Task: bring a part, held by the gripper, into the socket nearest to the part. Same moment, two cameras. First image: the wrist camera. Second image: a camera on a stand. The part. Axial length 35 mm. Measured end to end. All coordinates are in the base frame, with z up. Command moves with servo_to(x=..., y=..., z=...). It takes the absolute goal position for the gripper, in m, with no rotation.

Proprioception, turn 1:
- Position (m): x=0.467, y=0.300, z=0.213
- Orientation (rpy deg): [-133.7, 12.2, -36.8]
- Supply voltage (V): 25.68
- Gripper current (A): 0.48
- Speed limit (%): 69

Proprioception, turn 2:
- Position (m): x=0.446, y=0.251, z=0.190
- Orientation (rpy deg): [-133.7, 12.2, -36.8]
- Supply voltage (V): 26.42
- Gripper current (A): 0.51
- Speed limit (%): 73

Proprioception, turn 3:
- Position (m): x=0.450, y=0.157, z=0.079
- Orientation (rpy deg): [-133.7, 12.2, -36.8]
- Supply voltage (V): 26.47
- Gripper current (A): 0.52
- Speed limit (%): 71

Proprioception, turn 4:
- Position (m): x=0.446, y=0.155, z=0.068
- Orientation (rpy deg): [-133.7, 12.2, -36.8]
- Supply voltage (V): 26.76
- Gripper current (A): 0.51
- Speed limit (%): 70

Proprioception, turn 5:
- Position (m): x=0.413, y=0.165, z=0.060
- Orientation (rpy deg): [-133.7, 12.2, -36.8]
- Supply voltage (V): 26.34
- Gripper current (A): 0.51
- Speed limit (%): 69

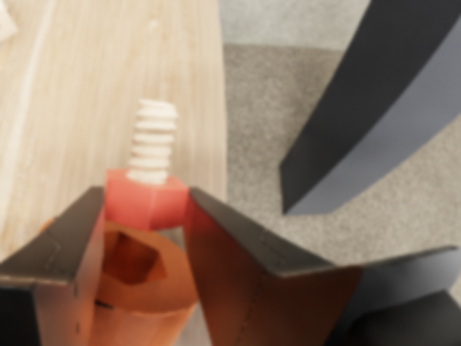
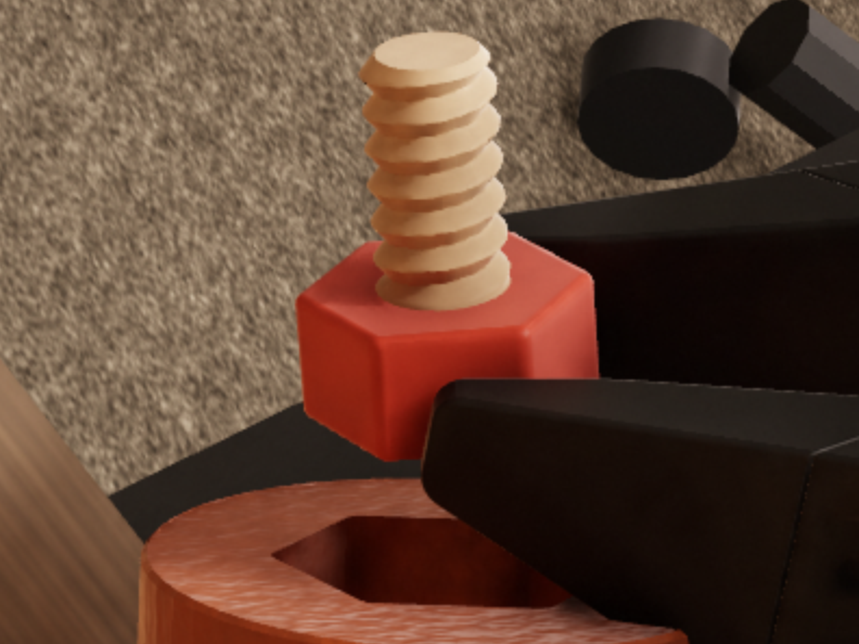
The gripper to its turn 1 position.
servo_to(x=0.467, y=0.300, z=0.213)
